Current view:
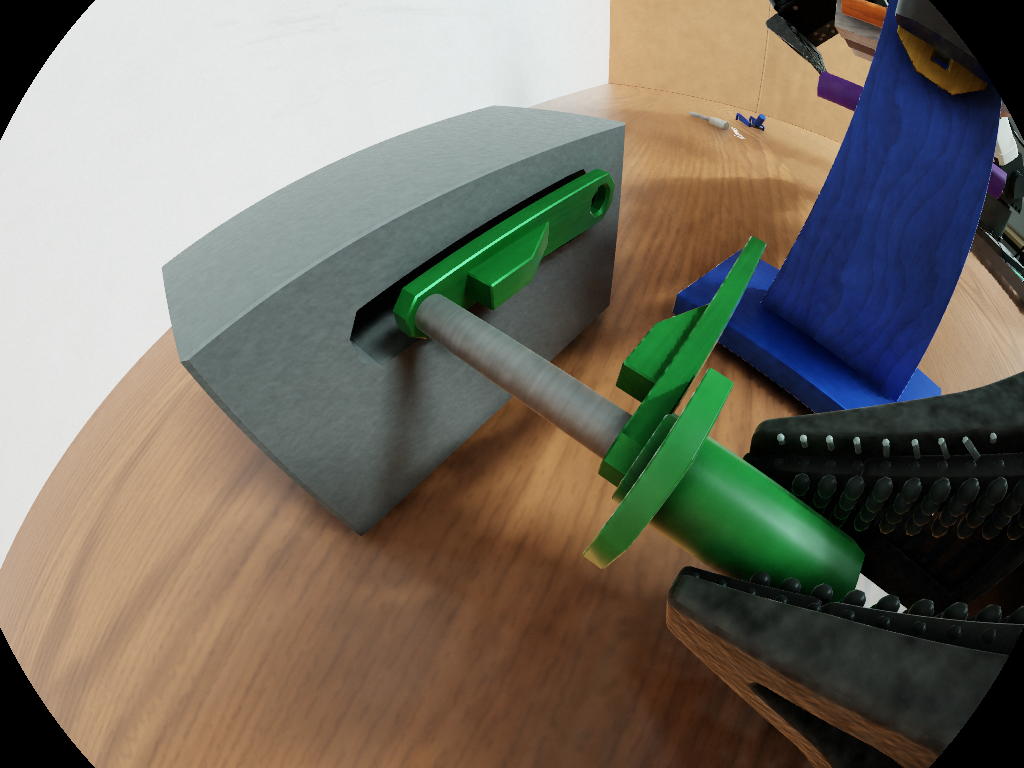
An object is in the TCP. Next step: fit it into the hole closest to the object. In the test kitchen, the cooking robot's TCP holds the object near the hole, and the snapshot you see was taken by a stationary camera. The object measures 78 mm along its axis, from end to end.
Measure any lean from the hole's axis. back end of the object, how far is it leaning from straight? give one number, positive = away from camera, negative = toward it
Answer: +4°

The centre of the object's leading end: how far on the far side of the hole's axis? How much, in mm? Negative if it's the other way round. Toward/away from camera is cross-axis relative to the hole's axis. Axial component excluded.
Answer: 3.1

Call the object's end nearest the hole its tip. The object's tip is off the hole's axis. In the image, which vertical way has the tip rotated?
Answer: Up

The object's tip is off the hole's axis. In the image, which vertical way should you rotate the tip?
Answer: Down

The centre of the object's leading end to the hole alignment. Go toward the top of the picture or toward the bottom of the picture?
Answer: down

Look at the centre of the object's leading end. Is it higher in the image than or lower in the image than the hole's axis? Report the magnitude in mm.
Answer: higher, 5.3 mm

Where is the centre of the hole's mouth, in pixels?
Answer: [498, 252]

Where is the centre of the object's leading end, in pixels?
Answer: [520, 234]

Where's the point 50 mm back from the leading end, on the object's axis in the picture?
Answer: [743, 352]

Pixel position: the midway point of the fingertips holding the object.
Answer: [717, 522]

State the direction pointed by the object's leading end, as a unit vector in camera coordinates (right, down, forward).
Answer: [-0.76, -0.52, 0.39]

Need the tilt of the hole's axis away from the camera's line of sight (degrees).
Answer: 52 deg

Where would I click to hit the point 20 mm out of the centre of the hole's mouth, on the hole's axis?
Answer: [578, 286]

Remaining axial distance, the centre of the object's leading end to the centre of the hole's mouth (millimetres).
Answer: 1.3 mm

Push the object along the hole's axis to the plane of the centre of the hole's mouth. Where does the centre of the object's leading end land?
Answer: [516, 232]
